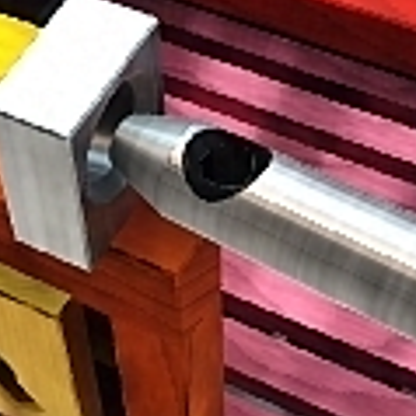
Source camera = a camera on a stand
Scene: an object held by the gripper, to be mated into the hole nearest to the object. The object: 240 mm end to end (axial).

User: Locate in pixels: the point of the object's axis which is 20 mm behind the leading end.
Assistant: [345, 244]
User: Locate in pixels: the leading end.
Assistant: [124, 139]
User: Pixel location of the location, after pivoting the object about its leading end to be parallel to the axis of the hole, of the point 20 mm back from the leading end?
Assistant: [359, 230]
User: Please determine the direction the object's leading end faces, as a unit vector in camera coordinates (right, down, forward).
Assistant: [-0.78, -0.44, 0.45]
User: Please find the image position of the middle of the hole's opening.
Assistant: [121, 137]
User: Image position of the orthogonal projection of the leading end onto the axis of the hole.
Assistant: [135, 142]
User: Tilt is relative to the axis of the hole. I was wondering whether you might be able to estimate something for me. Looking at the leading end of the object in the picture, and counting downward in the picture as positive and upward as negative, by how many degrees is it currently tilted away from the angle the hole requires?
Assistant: -3.6°
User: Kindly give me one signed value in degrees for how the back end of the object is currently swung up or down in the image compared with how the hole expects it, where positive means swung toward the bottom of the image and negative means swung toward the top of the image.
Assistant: +3.6°
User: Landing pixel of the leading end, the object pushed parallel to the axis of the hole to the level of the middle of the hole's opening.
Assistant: [109, 134]
